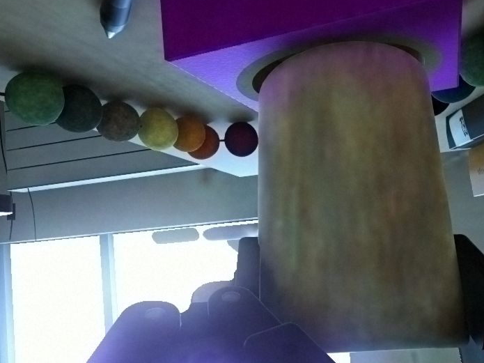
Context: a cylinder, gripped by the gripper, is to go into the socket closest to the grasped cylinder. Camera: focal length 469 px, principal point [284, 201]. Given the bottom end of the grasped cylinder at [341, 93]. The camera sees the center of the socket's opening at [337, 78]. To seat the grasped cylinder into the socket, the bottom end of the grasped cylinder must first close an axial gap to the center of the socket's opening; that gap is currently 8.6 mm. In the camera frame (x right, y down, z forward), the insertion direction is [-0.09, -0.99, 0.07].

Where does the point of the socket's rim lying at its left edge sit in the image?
[253, 89]
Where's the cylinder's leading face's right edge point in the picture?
[427, 82]
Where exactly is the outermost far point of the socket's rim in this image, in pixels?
[339, 101]
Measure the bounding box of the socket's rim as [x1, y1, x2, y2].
[252, 41, 425, 103]
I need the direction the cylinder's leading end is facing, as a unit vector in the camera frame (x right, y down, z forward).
[-0.03, -0.94, 0.34]
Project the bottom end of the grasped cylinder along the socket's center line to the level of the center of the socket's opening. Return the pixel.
[339, 71]
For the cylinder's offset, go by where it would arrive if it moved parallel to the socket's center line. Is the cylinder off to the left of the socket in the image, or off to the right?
It's off to the right.
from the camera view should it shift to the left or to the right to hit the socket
to the left
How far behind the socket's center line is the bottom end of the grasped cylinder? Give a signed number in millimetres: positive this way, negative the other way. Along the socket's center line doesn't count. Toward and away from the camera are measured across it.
-7.5
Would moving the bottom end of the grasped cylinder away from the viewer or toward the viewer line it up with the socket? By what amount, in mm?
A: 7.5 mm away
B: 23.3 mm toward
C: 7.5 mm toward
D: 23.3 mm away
A
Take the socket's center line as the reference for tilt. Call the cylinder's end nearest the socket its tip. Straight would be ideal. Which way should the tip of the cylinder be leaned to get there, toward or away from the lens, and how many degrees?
Toward the lens, 15.6°
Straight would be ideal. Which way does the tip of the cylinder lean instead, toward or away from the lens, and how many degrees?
Away from the lens, 15.6°
